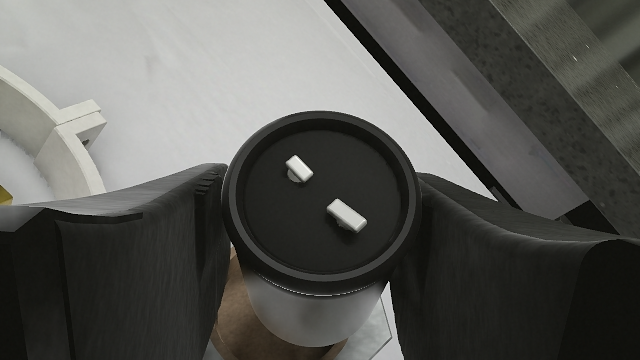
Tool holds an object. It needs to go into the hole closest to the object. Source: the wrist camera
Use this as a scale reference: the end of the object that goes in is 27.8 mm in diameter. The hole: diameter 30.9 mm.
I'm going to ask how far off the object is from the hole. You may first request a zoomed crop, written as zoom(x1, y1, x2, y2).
zoom(160, 0, 520, 360)
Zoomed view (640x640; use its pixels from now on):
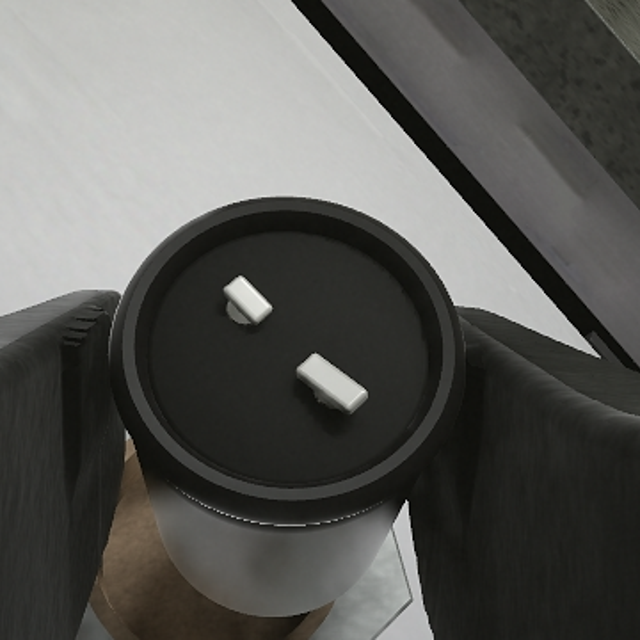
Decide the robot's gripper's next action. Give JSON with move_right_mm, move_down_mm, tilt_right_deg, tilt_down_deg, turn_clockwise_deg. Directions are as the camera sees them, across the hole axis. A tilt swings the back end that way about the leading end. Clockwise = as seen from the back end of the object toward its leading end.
{"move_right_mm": -6.9, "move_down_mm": 2.0, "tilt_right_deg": 1, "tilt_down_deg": 2, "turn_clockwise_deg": 0}
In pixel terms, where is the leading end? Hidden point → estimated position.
[272, 501]
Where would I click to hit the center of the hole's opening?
[214, 535]
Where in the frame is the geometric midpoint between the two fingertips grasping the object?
[281, 371]
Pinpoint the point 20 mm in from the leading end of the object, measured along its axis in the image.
[278, 444]
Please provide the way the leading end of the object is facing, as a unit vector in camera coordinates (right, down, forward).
[-0.04, 0.46, 0.89]
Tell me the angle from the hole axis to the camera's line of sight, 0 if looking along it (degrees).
13
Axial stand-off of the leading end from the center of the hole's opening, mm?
Can't tell exactly when looking along the axis: about 3 to 16 mm. A side view would settle it.
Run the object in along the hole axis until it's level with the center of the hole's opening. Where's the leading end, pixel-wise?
[268, 520]
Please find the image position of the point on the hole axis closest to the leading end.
[214, 516]
